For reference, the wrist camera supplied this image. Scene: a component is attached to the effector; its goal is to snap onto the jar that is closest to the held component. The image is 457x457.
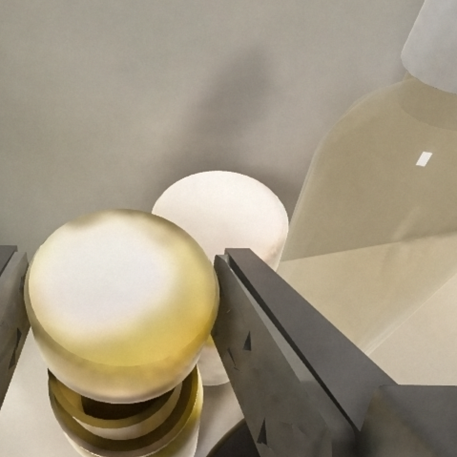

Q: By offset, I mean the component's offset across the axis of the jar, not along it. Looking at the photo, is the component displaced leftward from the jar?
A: No

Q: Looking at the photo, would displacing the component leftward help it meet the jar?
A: Yes

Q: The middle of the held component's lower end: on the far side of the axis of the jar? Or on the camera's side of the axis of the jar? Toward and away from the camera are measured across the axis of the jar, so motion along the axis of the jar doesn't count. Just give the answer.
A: Far side

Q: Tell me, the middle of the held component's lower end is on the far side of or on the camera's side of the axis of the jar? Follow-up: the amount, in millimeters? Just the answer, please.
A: 4 mm to the far side

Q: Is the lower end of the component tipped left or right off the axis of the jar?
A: Left

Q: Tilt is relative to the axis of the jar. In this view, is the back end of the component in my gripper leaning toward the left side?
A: No
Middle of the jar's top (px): (112, 354)
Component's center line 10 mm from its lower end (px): (120, 289)
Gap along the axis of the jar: 6 mm
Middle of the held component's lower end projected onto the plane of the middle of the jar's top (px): (123, 329)
